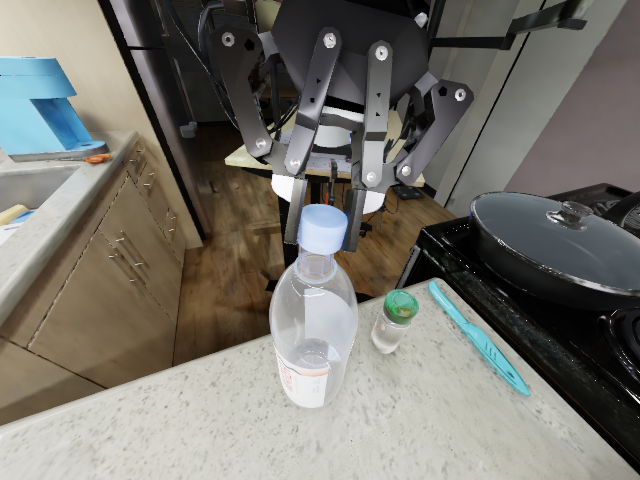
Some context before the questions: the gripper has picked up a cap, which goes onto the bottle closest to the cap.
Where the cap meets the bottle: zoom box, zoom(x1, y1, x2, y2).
zoom(270, 180, 370, 280)
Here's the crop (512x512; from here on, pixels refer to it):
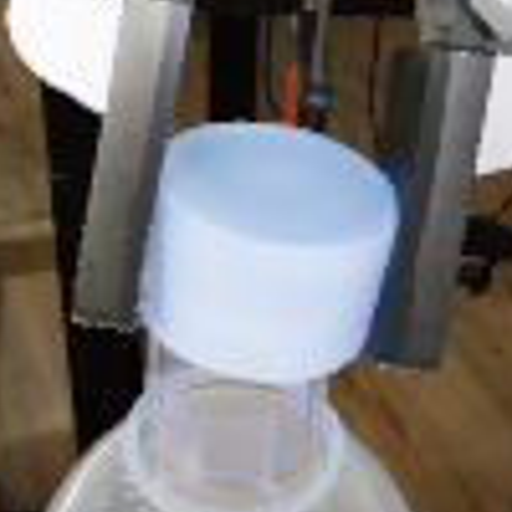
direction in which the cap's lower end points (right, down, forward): [-0.17, 0.79, 0.58]

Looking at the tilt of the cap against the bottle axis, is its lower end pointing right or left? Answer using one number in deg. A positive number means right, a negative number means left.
-8

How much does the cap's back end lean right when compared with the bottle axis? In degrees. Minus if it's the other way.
8
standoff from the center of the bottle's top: 6 mm

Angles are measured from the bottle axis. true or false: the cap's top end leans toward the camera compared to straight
false

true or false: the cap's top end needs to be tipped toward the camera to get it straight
true
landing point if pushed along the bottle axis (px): [250, 338]
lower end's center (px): [252, 304]
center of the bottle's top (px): [236, 348]
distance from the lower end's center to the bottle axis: 3 mm
